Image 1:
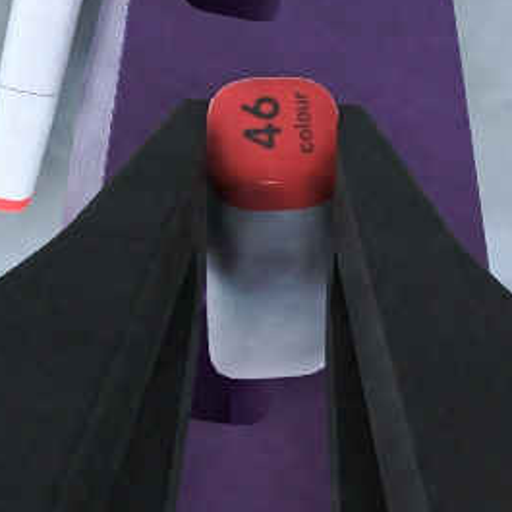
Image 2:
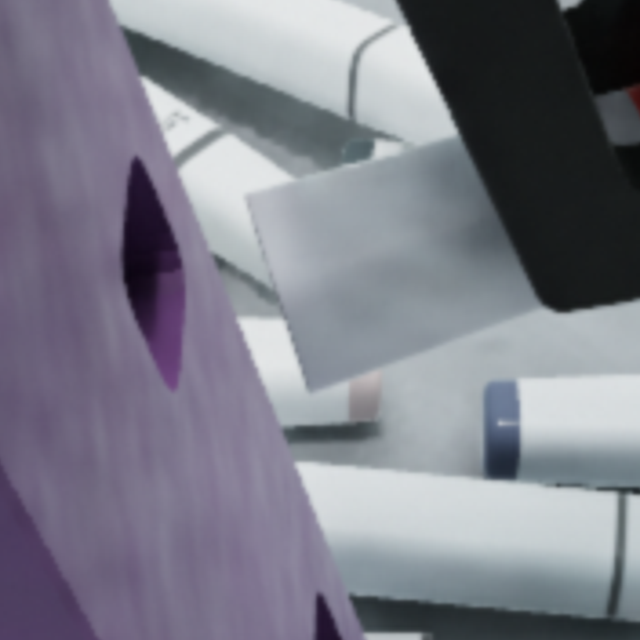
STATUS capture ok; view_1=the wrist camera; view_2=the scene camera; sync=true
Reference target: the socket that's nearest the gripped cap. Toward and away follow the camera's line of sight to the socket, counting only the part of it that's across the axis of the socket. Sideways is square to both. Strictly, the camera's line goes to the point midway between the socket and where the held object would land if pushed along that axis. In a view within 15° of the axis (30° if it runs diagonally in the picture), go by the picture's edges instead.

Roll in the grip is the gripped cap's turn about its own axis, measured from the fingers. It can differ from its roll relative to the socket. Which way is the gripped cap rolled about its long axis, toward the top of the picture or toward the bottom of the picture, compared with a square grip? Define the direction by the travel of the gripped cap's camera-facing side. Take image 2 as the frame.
down
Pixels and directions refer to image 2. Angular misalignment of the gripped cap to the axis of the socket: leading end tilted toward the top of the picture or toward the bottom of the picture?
down
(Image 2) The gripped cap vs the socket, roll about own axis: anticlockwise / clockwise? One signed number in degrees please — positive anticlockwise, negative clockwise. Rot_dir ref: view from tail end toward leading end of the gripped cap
4.6
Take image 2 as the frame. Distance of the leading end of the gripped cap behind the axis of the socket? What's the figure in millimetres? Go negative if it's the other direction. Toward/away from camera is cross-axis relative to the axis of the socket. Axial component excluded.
-3.0
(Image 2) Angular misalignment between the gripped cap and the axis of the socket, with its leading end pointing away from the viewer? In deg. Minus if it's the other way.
-11.9
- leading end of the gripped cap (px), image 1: (268, 320)
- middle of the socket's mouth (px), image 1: (210, 354)
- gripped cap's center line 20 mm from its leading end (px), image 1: (270, 225)
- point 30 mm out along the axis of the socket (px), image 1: (277, 232)
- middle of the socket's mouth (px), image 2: (155, 274)
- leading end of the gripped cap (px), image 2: (276, 295)
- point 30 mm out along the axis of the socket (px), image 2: (508, 218)
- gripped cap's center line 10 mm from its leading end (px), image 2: (392, 257)
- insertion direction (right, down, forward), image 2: [-0.99, 0.16, 0.07]
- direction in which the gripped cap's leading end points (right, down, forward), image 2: [-0.94, 0.31, -0.14]
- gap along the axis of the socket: 10.4 mm
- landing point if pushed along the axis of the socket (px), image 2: (152, 315)
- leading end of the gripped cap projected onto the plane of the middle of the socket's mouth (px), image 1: (245, 357)
